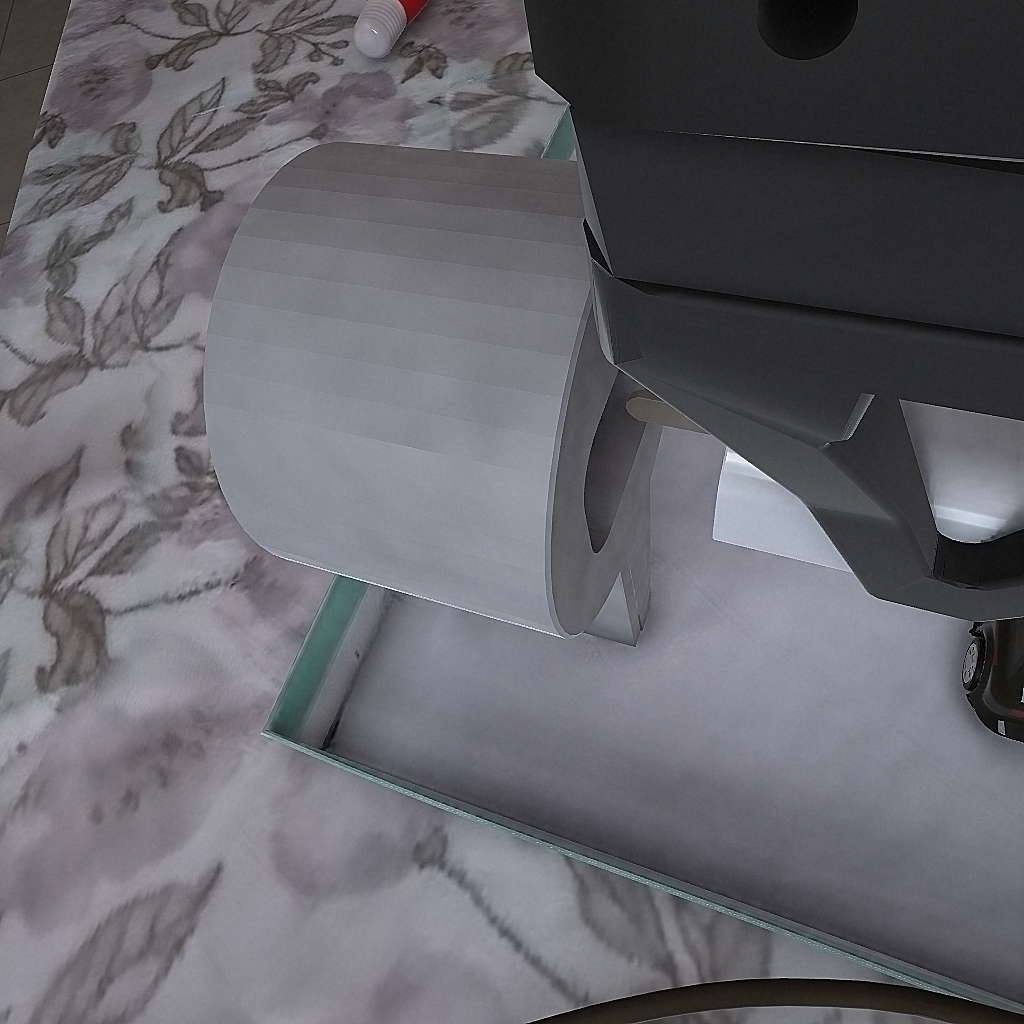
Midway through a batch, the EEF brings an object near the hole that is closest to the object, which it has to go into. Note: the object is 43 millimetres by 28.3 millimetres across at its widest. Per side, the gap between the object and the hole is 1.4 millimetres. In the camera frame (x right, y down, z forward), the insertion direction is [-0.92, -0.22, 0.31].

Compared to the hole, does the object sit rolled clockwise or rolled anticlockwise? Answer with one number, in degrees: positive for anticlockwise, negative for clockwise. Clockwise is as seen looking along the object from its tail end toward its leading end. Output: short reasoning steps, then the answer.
Across its leading end, its midline runs from (624, 406) to (650, 333)
Matched to the hole, that would run from (624, 405) to (650, 334)
So it's rolled about 2° anticlockwise
Answer: 2

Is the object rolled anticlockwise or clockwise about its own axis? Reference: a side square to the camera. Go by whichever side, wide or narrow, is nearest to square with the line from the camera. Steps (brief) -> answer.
Across its leading end, its midline runs from (624, 406) to (650, 333)
Square to the camera, that would run from (628, 415) to (647, 321)
So it's rolled about 36° clockwise
Answer: clockwise

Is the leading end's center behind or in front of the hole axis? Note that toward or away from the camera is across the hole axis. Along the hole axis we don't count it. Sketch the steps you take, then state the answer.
Leading end at (637, 369), hole at (628, 416)
Gap along the axis ≈ 2.8 mm
Pushed straight in, it lands at (619, 366)
Its miss has a component of 18.0 px toward the viewer
Scale that way ≈ 1.31 px/mm
Offset = 18.0 / 1.31 = 13.7 mm
Answer: in front

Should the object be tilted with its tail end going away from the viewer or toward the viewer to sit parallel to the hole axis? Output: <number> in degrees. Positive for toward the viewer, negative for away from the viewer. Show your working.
Leading end at (637, 369)
50 mm back along its center line: (1003, 434)
If it were straight, that would be at (1005, 429)
The difference has a component of 1.0 px away from the viewer
At about 1.8 px/mm, that's 1.0 / 1.8 = 0.6 mm
Its tail end leans asin(0.6 / 50) = 1° that way, so its leading end points toward the viewer
Answer: 1

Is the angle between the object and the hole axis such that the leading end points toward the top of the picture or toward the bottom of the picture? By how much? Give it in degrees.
1° up
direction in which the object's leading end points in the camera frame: [-0.93, -0.23, 0.30]
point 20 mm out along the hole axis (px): (747, 438)
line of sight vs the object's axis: 79°
